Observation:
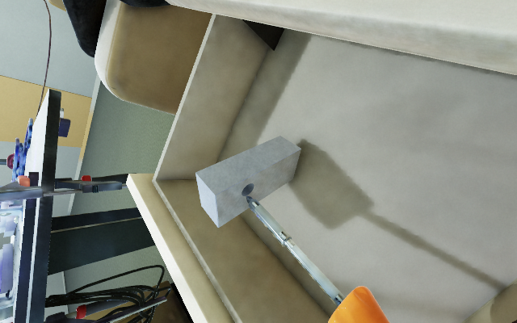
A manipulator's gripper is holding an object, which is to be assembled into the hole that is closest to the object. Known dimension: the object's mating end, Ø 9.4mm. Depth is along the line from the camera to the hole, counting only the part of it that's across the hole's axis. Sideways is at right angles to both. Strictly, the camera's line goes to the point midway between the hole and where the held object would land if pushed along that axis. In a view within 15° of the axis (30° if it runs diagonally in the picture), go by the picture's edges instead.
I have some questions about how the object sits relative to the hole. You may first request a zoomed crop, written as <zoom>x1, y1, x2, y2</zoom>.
<zoom>200, 160, 300, 260</zoom>
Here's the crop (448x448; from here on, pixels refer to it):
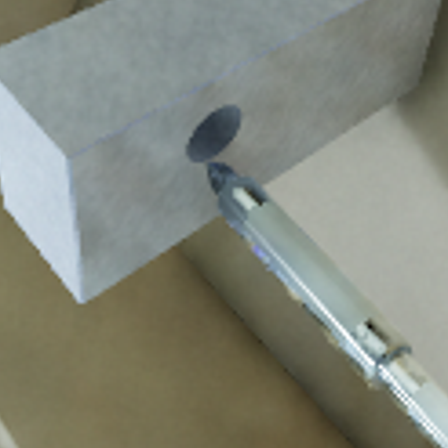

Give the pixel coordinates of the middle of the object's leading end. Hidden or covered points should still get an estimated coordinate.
(207, 163)

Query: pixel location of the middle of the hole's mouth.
(214, 134)

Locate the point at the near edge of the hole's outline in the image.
(202, 121)

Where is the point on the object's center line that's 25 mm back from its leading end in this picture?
(275, 238)

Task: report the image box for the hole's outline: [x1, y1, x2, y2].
[186, 105, 241, 162]

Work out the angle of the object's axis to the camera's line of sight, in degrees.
49

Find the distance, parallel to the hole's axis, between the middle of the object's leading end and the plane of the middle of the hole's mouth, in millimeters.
3 mm

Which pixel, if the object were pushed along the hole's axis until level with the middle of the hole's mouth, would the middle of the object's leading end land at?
(199, 155)

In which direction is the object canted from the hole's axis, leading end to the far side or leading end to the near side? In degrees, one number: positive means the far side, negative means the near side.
12
